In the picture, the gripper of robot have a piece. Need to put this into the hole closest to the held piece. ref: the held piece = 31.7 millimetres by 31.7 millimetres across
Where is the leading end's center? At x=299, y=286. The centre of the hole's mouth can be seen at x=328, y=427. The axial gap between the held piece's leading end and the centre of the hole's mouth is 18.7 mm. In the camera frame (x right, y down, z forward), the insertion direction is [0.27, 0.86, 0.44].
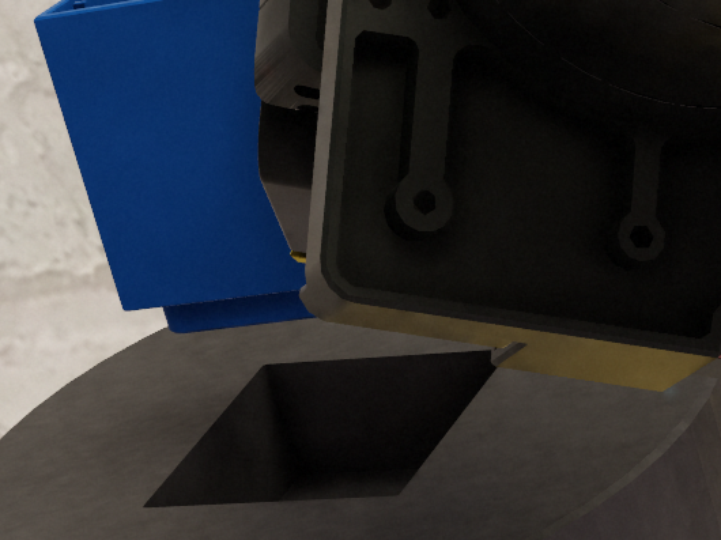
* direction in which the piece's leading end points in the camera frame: [0.26, 0.91, 0.32]
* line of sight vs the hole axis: 66 degrees
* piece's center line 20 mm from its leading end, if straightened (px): x=252, y=143
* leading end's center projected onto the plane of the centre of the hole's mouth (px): x=342, y=416

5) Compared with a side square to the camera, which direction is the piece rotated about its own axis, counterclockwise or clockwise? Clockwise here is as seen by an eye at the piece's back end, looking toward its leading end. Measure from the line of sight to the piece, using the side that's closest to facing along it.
clockwise

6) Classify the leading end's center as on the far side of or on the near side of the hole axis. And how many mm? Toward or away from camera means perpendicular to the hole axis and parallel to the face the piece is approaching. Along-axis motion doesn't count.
2 mm to the far side

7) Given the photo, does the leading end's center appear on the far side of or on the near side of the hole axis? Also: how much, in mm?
2 mm to the far side

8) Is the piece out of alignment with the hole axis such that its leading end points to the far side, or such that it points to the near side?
near side

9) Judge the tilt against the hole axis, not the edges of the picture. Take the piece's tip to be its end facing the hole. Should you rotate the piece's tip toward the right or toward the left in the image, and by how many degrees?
Toward the right, 2°

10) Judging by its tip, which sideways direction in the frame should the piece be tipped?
Right

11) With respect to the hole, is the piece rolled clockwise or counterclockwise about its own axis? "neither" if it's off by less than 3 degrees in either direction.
neither
